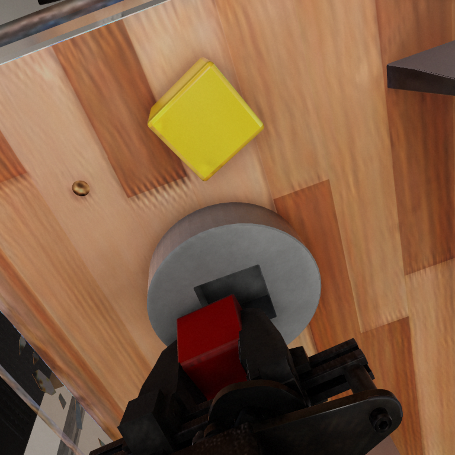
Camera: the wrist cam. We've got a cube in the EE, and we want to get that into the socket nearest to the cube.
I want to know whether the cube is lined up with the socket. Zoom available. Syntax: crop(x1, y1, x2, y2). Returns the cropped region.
crop(60, 210, 300, 450)
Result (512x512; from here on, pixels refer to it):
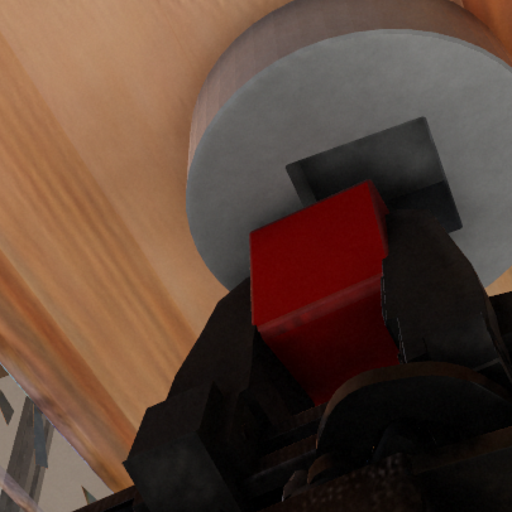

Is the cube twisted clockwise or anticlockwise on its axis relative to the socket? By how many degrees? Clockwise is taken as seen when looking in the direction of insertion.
anticlockwise, 6°

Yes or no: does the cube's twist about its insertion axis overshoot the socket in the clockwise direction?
No

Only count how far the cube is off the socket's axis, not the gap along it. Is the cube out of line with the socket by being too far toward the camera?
No

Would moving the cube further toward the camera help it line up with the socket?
Yes

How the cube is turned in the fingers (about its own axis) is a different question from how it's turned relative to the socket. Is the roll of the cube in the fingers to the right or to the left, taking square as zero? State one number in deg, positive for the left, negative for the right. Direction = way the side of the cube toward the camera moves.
-1

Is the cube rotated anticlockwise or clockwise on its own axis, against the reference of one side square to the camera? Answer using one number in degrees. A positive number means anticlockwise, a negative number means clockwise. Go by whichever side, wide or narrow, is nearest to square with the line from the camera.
17

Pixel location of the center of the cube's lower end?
(337, 248)

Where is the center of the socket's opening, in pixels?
(377, 198)

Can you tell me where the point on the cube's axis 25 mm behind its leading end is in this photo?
(353, 339)

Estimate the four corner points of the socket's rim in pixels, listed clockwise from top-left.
(284, 165), (425, 115), (463, 227), (334, 273)

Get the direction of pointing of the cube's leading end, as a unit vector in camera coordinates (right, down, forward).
[-0.14, -0.47, 0.87]

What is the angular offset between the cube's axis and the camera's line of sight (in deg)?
43°

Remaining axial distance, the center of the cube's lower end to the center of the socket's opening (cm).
0.11 cm

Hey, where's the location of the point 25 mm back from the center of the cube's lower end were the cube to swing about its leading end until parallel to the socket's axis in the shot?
(353, 338)

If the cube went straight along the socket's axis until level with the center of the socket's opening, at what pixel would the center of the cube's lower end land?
(336, 244)

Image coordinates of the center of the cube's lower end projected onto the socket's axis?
(378, 201)

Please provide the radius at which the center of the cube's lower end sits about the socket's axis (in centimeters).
1.49 cm
